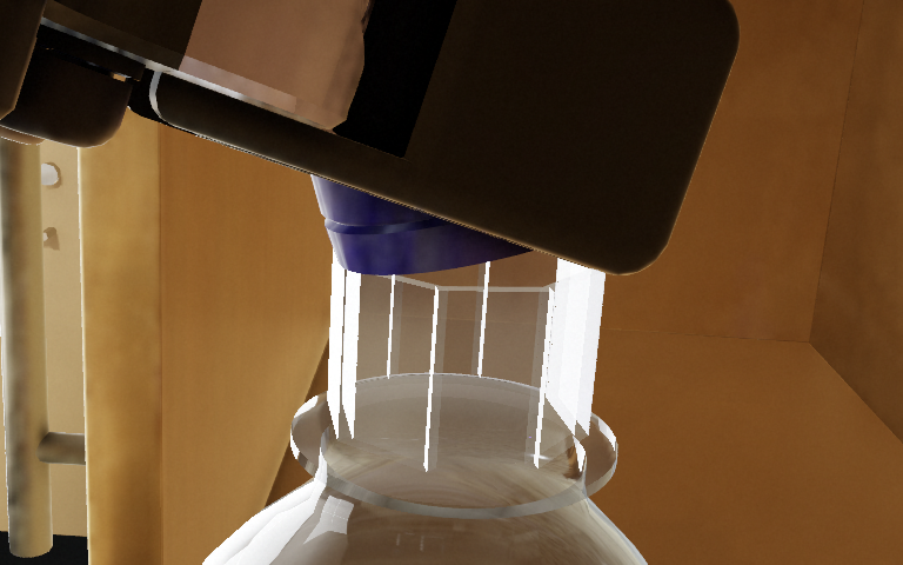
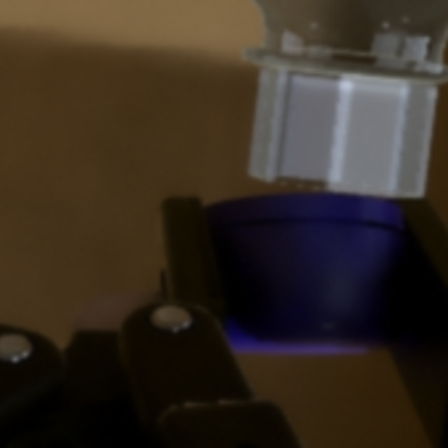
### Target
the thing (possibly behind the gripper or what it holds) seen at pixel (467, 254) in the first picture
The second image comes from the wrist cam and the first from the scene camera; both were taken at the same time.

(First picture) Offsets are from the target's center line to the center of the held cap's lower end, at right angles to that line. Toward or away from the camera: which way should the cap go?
Away from the camera
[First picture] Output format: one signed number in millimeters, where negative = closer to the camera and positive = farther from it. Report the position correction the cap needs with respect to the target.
3.9
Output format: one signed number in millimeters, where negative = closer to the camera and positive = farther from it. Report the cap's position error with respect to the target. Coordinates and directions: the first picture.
-3.9
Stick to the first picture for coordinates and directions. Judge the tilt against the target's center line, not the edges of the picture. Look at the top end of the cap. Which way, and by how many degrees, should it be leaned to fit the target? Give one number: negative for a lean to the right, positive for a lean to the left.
-18°
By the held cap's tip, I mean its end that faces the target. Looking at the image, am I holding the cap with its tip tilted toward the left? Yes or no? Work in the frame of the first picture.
No
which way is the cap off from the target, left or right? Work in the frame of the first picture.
right
